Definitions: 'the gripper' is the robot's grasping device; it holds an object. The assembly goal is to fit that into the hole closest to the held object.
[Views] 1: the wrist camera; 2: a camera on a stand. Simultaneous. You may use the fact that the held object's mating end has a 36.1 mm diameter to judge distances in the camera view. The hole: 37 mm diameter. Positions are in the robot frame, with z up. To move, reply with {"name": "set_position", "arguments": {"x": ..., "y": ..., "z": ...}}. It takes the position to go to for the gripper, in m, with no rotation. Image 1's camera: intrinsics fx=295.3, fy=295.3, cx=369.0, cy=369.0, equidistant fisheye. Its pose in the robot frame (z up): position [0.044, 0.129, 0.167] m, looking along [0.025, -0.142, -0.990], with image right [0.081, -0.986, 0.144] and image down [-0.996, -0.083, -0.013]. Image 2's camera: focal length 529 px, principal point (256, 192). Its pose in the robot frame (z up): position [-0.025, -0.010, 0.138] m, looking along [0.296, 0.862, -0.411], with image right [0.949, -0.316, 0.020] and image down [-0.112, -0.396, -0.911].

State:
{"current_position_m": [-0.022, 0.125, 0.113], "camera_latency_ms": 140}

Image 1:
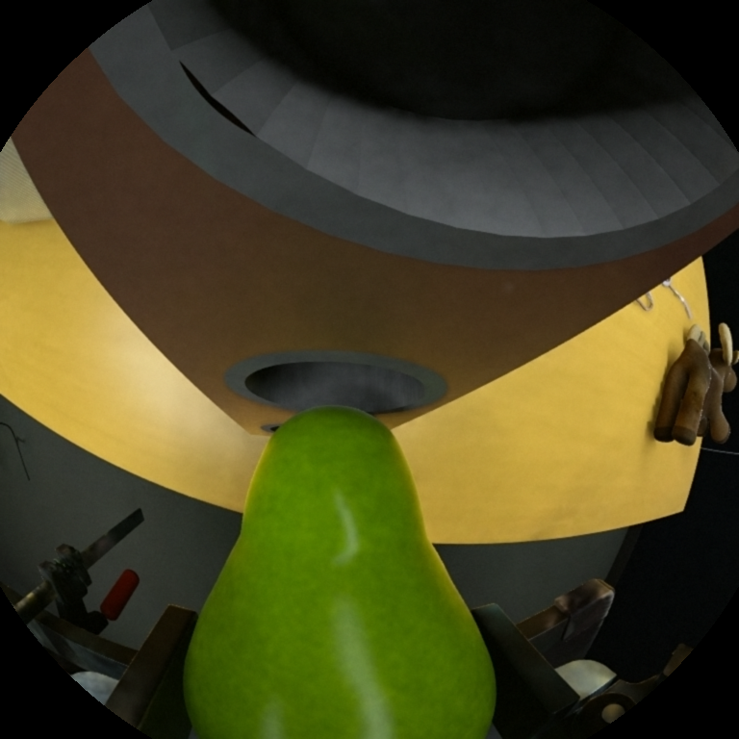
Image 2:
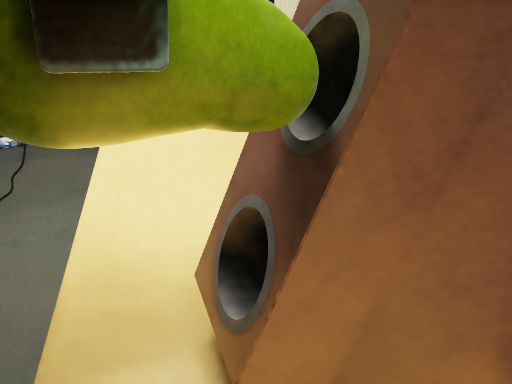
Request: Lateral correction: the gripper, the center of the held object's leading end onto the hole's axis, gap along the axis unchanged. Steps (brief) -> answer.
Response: Now at [-0.022, 0.125, 0.113]
Move by [0.002, 0.000, 0.004]
x: -0.022 + 0.002 = -0.020
y: 0.125 + 0.000 = 0.125
z: 0.113 + 0.004 = 0.117
So: {"name": "set_position", "arguments": {"x": -0.020, "y": 0.125, "z": 0.117}}
